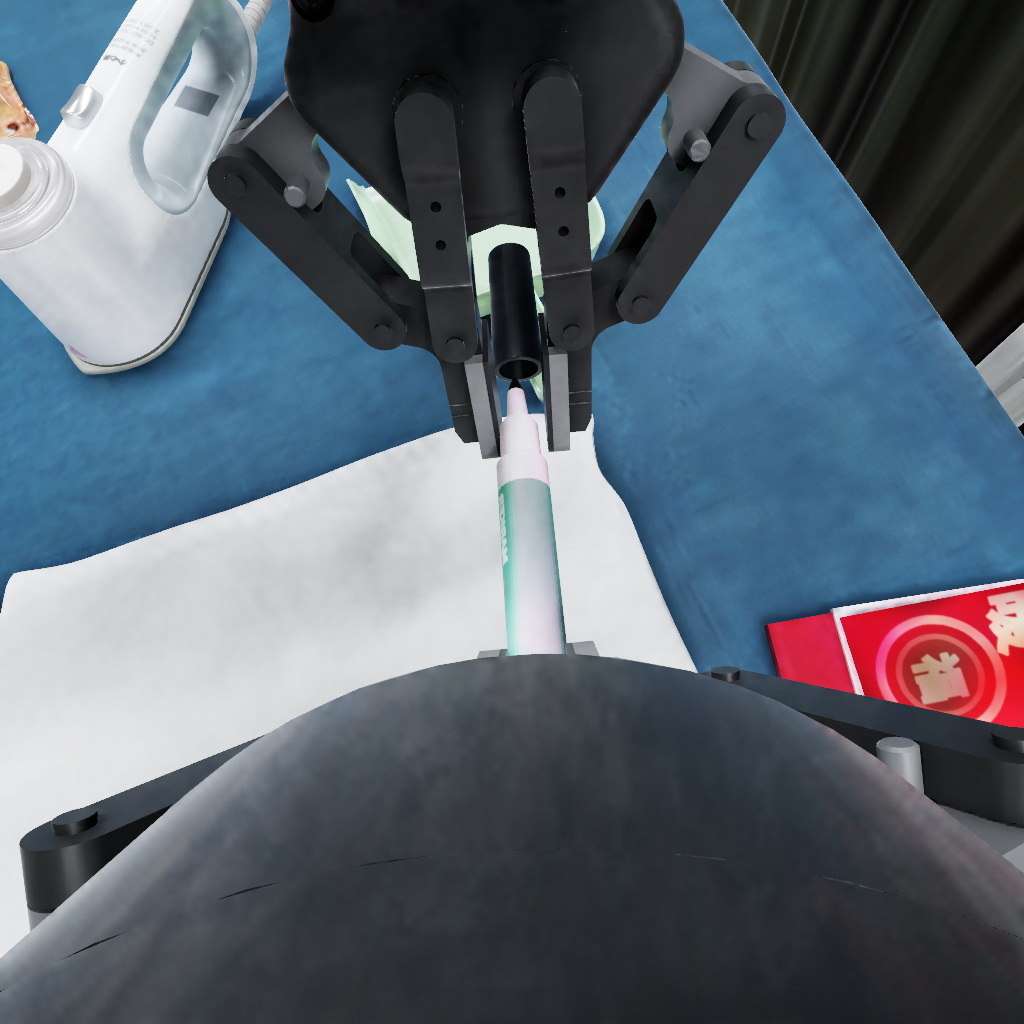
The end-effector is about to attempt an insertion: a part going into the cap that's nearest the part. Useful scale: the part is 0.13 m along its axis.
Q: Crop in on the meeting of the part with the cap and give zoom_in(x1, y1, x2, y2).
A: zoom_in(450, 320, 600, 470)
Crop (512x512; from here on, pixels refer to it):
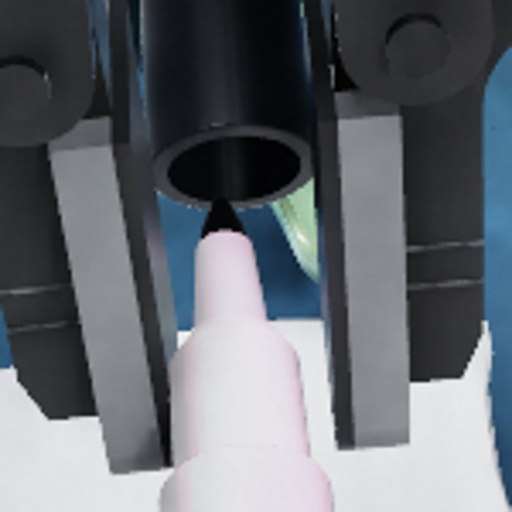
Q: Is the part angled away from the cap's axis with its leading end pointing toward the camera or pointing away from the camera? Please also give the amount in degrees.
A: Away, 15.1°
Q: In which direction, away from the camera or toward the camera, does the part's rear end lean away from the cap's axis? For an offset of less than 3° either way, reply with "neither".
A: Toward
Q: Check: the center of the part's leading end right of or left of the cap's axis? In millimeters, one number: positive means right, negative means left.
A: -2
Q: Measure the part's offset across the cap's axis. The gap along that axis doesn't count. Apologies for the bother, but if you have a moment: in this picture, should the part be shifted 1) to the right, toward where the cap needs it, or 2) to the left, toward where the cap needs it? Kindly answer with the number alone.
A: 1
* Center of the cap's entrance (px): (234, 170)
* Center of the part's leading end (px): (220, 202)
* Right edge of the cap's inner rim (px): (301, 164)
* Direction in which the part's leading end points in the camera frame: [-0.06, -0.83, 0.55]
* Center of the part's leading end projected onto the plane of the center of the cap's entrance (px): (218, 173)
